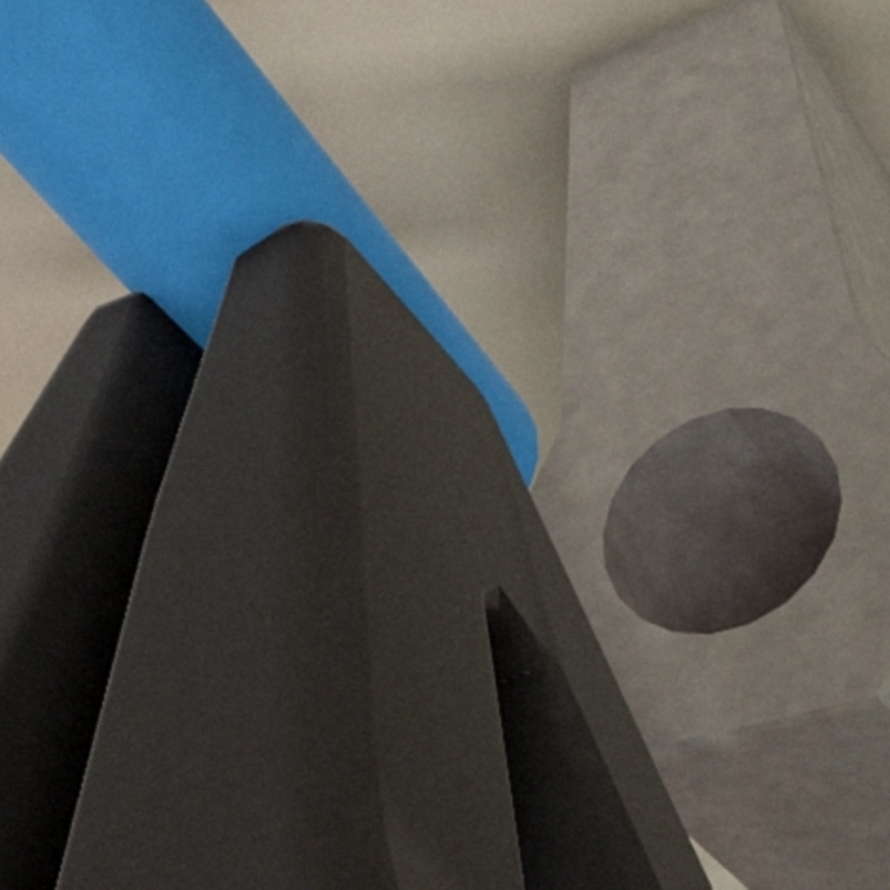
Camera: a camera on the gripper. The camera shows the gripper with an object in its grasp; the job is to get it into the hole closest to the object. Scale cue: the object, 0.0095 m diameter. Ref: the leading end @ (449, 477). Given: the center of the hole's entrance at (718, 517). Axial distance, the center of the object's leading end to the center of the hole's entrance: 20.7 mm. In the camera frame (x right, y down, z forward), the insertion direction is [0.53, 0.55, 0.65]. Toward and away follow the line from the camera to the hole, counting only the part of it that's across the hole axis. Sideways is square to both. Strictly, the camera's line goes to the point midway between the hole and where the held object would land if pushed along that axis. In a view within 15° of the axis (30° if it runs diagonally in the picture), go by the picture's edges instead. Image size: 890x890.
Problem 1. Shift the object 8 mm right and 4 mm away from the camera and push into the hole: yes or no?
No. Tilt the object's back end 3 degrees left and 5 degrees away from the camera, pivoting on its leading end. Then make that move, and guide it straight in.
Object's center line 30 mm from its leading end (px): (98, 71)
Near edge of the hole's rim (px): (795, 594)
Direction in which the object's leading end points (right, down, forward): [0.46, 0.54, 0.71]
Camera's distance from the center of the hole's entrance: 11.3 cm
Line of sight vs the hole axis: 38 degrees
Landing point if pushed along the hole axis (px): (644, 671)
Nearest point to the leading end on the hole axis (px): (539, 308)
